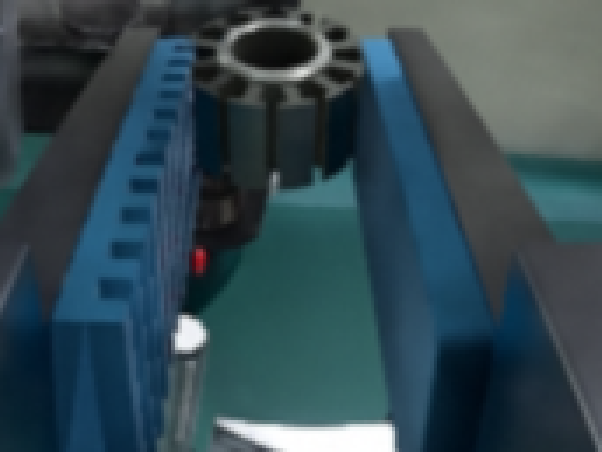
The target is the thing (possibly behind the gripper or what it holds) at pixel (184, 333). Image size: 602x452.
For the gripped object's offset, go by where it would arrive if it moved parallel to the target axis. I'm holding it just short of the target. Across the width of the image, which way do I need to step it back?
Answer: To the left.
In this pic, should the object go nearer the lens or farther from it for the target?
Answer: Farther
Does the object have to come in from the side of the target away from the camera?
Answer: No
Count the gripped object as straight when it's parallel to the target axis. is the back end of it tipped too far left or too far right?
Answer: left
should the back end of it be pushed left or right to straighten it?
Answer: right
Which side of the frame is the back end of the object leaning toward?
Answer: Left
